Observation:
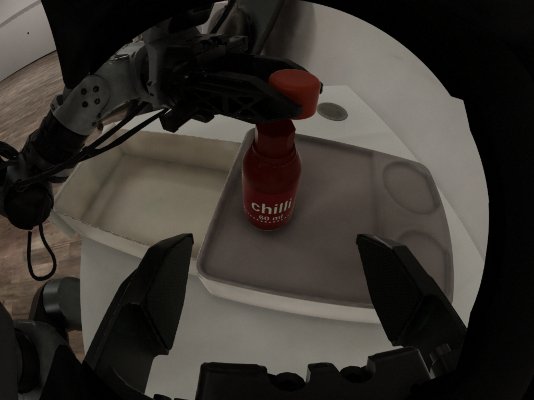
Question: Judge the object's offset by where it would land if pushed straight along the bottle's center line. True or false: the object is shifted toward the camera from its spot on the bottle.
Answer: False
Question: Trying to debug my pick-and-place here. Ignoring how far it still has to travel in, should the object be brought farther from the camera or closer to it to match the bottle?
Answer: Closer
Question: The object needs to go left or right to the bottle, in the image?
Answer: Left
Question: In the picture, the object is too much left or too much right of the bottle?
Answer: Too much right
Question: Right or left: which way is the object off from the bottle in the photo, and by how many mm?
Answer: Right, 9 mm
